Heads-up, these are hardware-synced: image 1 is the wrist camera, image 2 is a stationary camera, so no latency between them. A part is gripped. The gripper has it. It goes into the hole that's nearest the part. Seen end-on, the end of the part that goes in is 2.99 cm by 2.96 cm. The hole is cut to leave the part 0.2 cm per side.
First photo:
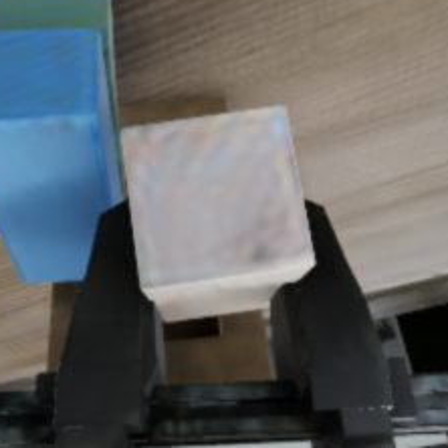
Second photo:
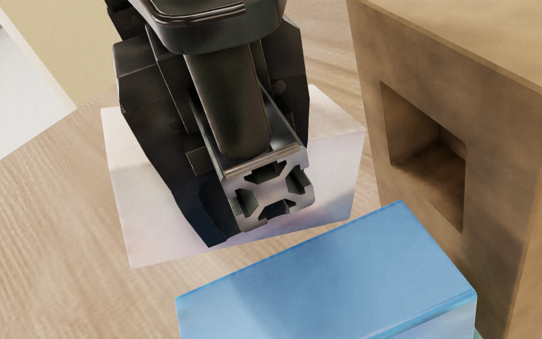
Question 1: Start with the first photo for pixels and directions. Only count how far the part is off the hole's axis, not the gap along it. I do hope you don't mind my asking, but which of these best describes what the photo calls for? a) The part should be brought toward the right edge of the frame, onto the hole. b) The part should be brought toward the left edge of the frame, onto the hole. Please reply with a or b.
b
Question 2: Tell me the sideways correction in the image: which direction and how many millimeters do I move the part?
Left, 14.8 mm
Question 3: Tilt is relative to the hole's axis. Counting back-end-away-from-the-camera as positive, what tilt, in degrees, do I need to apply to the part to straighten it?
20.9 degrees
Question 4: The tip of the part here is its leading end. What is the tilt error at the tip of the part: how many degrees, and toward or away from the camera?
20.9° away from the camera
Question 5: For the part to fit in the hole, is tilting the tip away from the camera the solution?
No
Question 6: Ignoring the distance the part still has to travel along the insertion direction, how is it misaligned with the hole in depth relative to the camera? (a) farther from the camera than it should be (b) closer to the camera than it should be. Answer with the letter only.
b
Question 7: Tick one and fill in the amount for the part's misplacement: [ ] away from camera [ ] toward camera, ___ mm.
Toward camera, 3.8 mm
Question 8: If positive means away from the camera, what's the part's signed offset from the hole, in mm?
-3.8 mm
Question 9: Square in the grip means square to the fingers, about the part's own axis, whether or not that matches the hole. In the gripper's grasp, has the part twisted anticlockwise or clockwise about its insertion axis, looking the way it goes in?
Anticlockwise
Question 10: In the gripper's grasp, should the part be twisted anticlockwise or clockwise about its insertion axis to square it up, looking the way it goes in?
Clockwise
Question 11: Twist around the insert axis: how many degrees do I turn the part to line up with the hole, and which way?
2.4°, clockwise
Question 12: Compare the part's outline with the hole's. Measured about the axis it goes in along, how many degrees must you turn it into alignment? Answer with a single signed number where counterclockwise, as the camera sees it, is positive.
-2.4 degrees
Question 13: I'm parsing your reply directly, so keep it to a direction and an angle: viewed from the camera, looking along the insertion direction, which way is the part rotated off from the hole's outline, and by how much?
counterclockwise 2.4°
